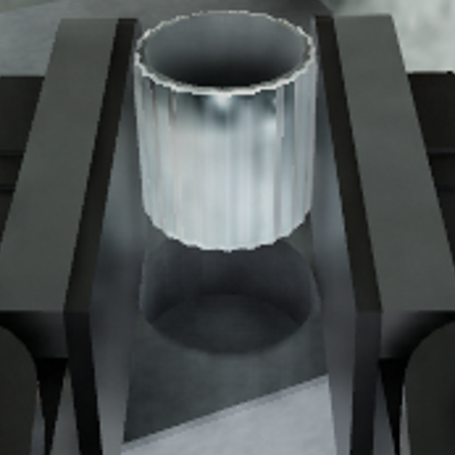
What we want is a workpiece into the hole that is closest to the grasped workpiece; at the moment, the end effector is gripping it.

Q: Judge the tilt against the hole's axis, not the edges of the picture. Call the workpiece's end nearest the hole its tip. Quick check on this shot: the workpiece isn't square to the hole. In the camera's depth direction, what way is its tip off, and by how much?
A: Toward the camera, 6°
